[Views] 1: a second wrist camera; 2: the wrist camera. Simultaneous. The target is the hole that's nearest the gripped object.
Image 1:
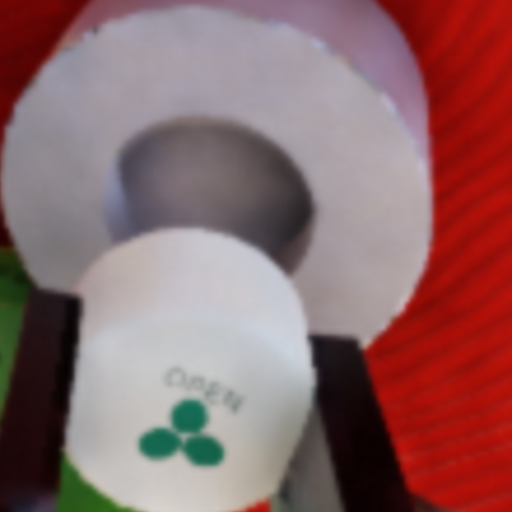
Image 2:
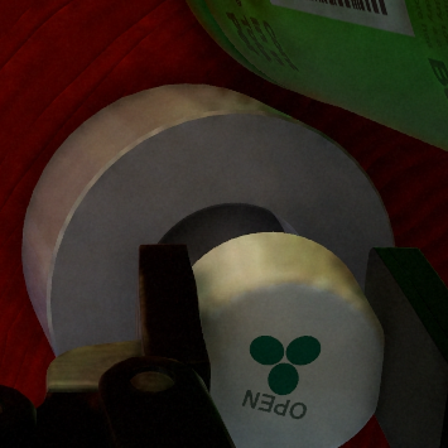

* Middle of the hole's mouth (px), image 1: [206, 212]
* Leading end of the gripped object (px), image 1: [184, 327]
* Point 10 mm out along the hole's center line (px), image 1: [194, 251]
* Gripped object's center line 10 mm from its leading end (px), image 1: [185, 379]
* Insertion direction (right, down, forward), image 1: [0.22, -0.39, 0.89]
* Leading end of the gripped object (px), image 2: [265, 321]
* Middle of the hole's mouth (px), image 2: [227, 290]
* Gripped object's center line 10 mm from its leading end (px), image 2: [275, 350]
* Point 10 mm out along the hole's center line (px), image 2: [246, 309]
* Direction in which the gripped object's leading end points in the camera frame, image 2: [-0.01, -0.30, 0.95]
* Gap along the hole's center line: 22.7 mm
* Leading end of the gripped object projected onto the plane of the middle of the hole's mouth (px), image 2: [219, 276]
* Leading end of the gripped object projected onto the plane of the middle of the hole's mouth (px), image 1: [212, 230]
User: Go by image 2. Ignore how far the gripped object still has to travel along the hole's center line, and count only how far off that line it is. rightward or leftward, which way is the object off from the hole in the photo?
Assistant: leftward
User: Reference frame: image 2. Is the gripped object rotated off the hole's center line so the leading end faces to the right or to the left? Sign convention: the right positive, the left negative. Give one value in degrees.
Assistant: 10.8
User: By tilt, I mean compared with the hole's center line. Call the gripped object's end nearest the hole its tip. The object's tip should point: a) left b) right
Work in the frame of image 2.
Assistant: a
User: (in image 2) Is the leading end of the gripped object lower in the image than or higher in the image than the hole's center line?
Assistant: Higher
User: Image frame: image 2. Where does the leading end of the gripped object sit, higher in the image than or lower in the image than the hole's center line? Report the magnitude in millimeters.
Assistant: 2.7 mm higher
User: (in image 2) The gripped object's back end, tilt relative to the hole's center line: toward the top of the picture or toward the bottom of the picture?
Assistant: Down
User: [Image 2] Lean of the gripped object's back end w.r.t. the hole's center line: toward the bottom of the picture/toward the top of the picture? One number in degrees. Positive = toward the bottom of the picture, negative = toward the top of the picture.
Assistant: 4.1
